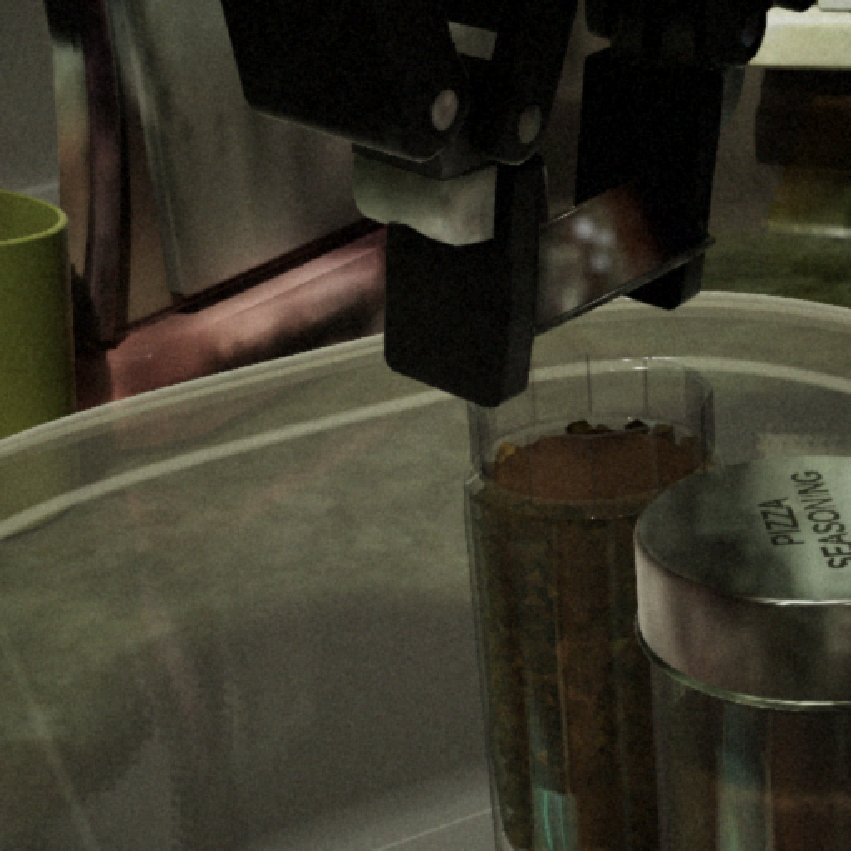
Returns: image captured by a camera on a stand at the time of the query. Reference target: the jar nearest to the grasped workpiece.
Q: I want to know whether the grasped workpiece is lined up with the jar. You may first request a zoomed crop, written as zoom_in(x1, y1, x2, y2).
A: zoom_in(340, 110, 810, 580)
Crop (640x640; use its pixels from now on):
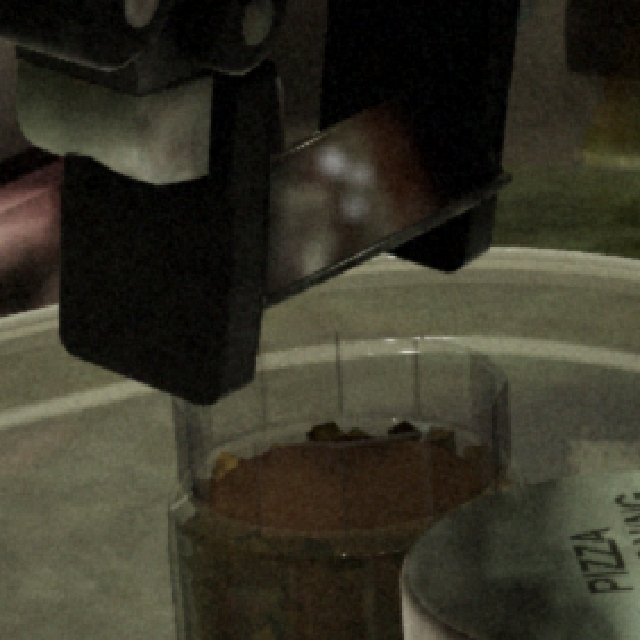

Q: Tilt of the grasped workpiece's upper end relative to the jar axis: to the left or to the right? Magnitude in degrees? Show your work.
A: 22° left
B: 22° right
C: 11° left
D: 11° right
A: Bottom at (331, 272)
10 mm back along its center line: (292, 190)
If it were straight, that would be at (325, 185)
The difference has a component of 33.4 px to the left
At about 9.1 px/mm, that's 33.4 / 9.1 = 3.7 mm
Its upper end leans asin(3.7 / 10) = 22° that way, so its bottom points to the right
Final answer: A

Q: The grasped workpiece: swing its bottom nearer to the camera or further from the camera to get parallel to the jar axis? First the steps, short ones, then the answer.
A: If it were straight, the grasped workpiece would be seen about 72° from end-on
It's seen about 88° from end-on
Its upper end leans 88 - 72 = 16° further from the camera, so its bottom points nearer to the camera
Final answer: Further

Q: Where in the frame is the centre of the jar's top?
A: (339, 384)

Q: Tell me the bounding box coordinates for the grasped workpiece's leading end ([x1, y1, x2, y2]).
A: [149, 184, 514, 358]

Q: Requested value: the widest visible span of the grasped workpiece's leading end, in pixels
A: 404

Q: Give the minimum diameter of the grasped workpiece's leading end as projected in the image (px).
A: 13

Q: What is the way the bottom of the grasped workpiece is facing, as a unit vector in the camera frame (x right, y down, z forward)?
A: [0.43, 0.90, 0.05]

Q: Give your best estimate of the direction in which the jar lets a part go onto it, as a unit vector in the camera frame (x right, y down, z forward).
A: [0.09, 0.93, 0.36]

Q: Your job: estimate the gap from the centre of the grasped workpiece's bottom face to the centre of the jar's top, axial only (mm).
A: 13.4

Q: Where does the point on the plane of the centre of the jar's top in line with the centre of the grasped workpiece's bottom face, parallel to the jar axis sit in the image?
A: (338, 384)

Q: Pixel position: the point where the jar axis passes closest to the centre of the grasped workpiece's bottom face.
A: (331, 272)
